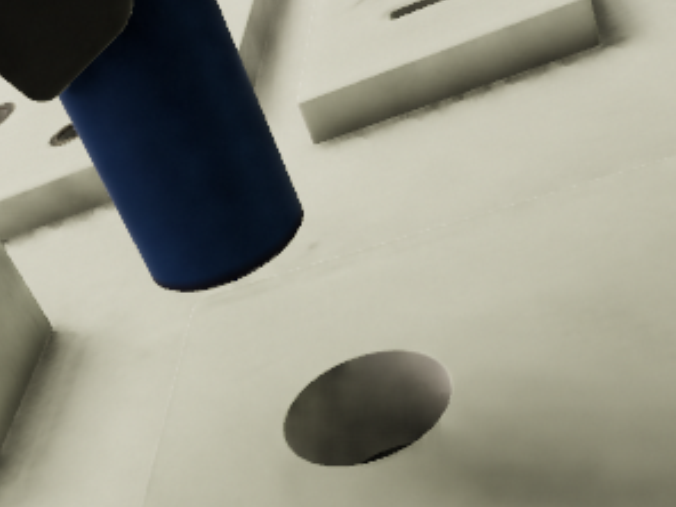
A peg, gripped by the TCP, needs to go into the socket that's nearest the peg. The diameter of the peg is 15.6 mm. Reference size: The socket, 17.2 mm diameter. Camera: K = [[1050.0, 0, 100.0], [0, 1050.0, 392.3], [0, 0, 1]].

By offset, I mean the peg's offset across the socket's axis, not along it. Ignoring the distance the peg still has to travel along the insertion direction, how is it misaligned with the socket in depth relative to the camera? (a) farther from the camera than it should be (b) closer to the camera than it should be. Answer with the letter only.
a

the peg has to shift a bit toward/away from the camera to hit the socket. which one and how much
toward, 4 mm

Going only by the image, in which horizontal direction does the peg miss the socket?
Leftward
